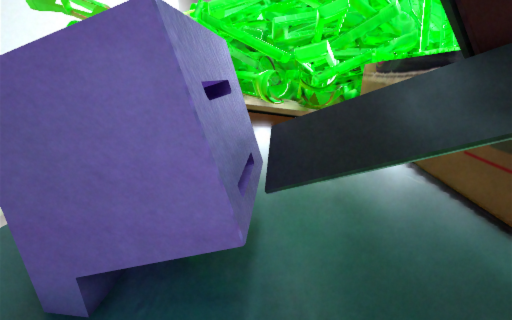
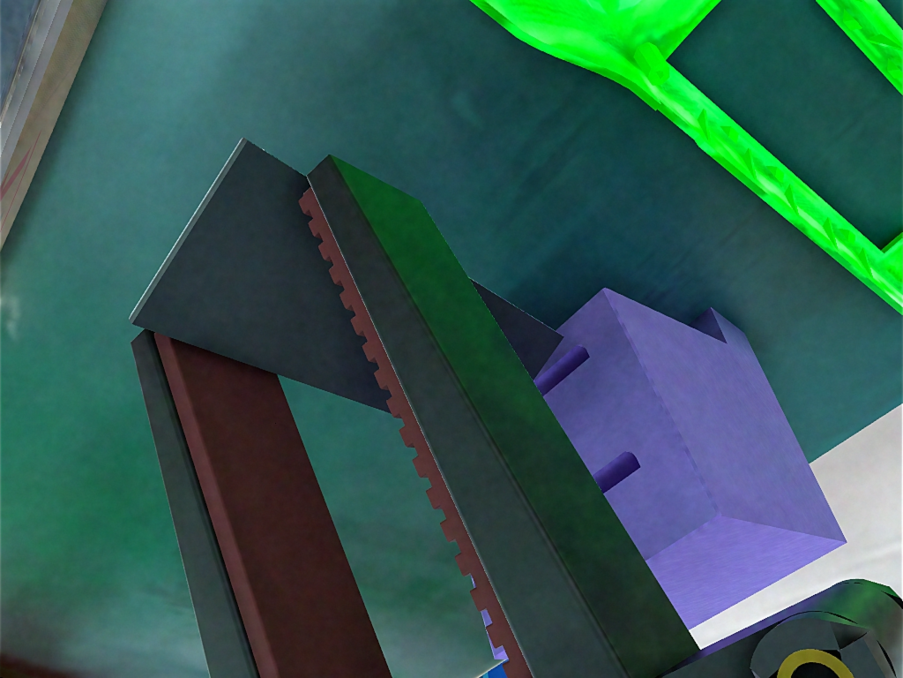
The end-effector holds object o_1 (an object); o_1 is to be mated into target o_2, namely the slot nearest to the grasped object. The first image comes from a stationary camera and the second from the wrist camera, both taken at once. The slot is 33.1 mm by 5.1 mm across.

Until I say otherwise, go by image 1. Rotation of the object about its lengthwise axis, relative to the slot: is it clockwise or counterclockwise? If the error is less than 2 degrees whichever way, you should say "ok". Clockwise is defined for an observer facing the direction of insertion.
counterclockwise
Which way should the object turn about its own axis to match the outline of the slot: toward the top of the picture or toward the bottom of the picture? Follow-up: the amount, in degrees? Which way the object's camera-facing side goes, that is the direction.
24 degrees up
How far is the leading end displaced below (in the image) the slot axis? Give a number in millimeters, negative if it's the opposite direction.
-2.9
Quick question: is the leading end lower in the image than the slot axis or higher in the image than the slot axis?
higher
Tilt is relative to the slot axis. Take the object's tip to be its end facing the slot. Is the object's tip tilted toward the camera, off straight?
No.
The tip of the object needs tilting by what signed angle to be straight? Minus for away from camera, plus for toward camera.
+12°
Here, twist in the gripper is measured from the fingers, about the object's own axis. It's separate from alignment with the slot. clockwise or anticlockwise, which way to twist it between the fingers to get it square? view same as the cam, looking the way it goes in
clockwise
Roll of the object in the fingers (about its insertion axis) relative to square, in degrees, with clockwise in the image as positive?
-23°
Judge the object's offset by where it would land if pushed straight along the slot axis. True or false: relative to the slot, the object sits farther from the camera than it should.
False
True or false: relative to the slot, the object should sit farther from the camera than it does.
True
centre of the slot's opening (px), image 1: (247, 171)
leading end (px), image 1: (270, 157)
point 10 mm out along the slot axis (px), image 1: (274, 164)
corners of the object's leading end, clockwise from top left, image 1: (271, 126), (274, 131), (268, 196), (264, 191)
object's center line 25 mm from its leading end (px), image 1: (346, 134)
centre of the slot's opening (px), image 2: (537, 389)
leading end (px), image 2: (520, 388)
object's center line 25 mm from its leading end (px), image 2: (458, 359)
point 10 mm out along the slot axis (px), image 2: (508, 380)
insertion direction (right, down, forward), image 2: [0.74, 0.25, 0.62]
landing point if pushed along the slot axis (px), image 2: (548, 397)
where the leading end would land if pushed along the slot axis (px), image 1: (243, 163)
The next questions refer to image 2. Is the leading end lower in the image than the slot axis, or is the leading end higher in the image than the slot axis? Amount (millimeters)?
1.0 mm lower
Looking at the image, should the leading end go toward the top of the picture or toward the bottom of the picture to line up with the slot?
up
